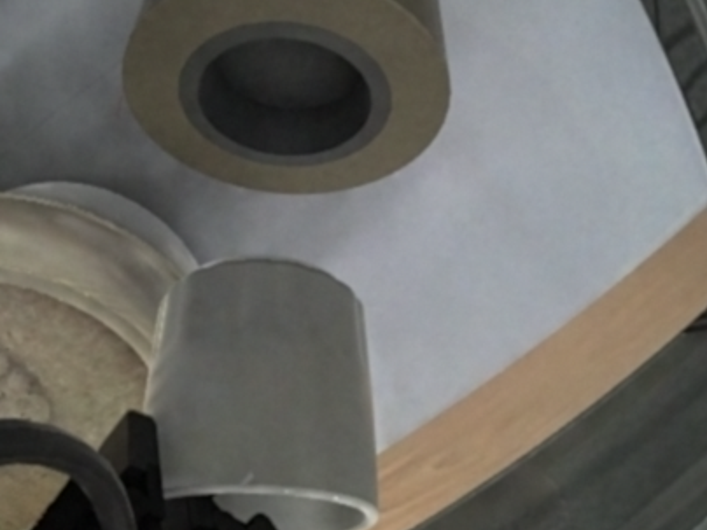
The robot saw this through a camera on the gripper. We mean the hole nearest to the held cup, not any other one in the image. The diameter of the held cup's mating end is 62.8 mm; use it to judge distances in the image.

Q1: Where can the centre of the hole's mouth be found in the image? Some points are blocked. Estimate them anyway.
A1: [284, 102]
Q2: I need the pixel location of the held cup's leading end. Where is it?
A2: [263, 307]
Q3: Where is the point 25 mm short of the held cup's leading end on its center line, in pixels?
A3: [260, 380]
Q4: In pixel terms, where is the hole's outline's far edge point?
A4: [278, 155]
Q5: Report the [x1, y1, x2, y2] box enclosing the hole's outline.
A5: [197, 37, 371, 155]
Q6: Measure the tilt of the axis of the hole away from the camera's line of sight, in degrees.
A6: 48
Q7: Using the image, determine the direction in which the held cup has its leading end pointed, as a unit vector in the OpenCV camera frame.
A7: [0.02, -0.75, 0.66]
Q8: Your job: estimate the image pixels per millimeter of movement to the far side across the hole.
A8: 1.8
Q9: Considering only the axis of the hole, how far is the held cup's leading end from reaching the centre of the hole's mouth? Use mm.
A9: 83 mm
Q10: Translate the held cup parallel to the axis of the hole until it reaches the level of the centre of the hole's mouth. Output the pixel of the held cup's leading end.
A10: [283, 103]
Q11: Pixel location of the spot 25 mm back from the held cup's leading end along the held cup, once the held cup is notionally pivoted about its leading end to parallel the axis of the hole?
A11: [255, 385]
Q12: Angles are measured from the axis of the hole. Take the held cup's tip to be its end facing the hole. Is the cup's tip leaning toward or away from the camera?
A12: It's leaning away from the camera.
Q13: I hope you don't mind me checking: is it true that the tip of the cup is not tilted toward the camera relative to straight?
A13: Yes
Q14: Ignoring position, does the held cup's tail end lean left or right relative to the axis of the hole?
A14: right
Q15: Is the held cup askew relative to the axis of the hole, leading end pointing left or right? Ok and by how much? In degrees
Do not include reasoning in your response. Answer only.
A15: 3° left
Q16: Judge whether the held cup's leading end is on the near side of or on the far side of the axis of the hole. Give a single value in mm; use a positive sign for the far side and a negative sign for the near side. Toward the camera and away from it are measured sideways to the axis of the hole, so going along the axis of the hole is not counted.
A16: 1
